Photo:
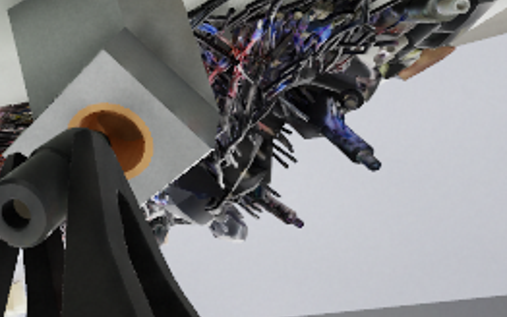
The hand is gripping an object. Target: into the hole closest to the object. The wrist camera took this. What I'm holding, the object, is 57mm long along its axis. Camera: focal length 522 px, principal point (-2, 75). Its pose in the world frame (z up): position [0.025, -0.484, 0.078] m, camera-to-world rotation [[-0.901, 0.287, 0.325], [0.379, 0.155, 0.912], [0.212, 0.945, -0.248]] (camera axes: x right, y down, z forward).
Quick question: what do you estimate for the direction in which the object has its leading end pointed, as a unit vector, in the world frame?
[-0.15, 0.96, -0.24]

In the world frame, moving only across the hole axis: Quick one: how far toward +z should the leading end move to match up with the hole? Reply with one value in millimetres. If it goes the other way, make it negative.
2.0

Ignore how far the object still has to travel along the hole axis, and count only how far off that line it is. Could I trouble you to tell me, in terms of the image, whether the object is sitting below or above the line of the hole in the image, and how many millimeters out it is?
Above, 1.2 mm

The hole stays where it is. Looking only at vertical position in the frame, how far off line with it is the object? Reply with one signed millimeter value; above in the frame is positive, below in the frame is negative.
+1.2 mm
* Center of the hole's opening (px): (108, 143)
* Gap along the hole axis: 5.6 mm
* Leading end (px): (96, 145)
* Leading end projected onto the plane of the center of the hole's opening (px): (100, 137)

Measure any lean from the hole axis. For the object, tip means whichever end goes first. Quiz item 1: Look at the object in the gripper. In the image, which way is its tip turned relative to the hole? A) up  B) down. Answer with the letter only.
B

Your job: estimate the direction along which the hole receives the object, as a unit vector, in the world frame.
[-0.17, 0.91, -0.39]

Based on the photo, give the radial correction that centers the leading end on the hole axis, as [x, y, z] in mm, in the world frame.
[-1.6, 0.5, 2.0]
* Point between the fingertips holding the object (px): (58, 149)
